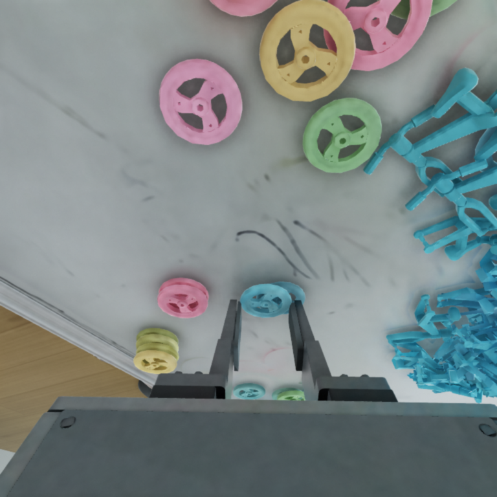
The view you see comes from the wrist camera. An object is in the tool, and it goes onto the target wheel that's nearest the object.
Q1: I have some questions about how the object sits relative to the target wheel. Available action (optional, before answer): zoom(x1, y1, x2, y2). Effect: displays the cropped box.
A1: zoom(190, 230, 320, 360)
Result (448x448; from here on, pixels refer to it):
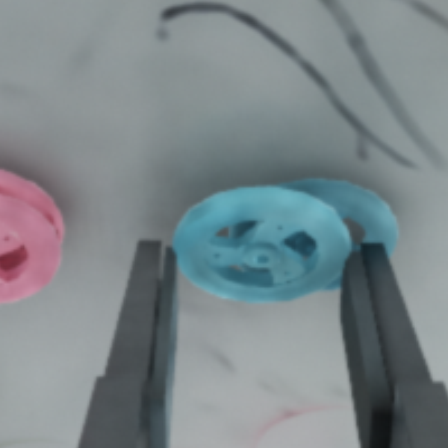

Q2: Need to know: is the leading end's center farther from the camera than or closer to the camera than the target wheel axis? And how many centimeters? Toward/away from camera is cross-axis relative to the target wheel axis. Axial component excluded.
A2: 0.8 cm closer

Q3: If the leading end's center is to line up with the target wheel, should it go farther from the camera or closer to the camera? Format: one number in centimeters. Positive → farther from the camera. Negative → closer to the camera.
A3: 0.8

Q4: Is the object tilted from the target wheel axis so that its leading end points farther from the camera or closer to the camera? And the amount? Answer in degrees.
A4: 1 degree closer

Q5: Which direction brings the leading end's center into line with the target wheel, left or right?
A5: right
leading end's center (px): (261, 235)
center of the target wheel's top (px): (313, 249)
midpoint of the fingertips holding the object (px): (260, 281)
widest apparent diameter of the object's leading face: 173 px
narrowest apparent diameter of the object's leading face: 102 px
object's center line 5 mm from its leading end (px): (261, 259)
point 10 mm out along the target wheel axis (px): (317, 296)
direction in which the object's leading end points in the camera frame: [0.03, -0.71, 0.70]
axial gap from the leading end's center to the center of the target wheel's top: 0.2 cm
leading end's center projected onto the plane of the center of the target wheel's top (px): (261, 226)
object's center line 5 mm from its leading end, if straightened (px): (262, 259)
